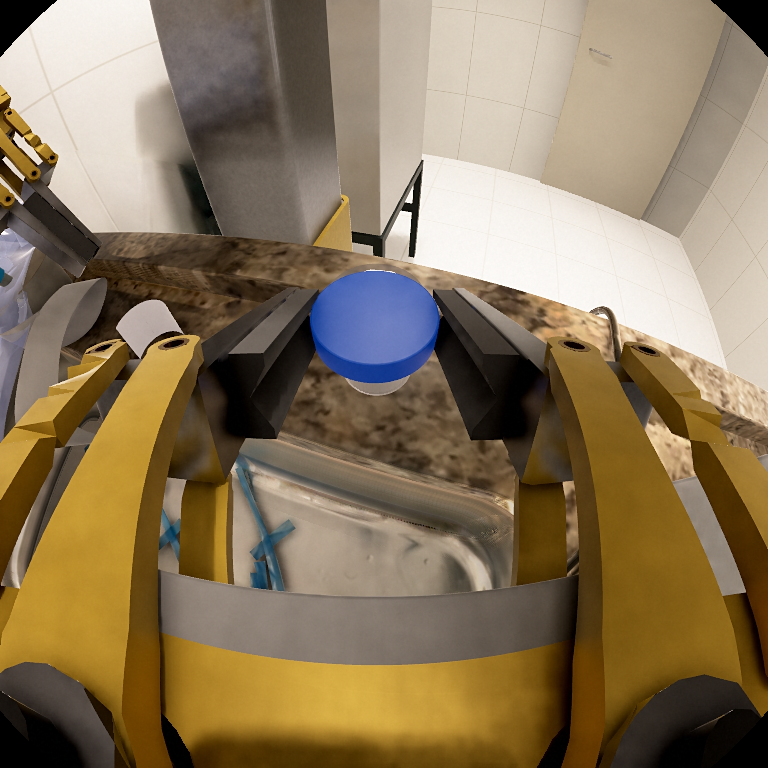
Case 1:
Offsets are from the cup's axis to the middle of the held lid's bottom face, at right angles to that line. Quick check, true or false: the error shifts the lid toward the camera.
True
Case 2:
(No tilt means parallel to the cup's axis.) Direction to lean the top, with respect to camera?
Toward the camera.
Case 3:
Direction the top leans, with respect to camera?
Away from the camera.
